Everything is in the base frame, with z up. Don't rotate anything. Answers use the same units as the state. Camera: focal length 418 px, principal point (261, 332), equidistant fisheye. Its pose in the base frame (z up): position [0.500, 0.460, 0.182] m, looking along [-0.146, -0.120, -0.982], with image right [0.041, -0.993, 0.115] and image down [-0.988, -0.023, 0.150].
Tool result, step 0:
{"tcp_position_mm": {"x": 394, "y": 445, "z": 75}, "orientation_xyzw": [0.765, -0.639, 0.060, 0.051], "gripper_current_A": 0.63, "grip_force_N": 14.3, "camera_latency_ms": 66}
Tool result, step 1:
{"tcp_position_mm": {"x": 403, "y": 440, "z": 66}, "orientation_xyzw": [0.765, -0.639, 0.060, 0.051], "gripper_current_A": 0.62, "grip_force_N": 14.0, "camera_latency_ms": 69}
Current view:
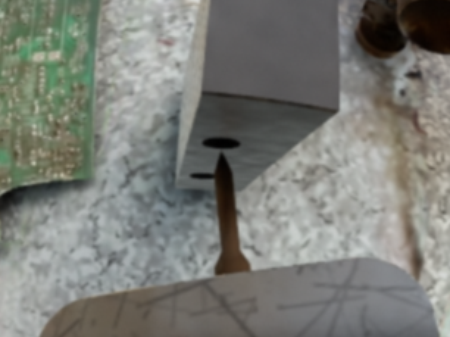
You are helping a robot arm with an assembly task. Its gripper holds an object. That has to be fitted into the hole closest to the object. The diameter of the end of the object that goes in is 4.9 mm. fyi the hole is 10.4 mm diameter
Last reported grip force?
14.0 N
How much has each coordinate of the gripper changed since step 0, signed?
{"x": 9, "y": -5, "z": -9}
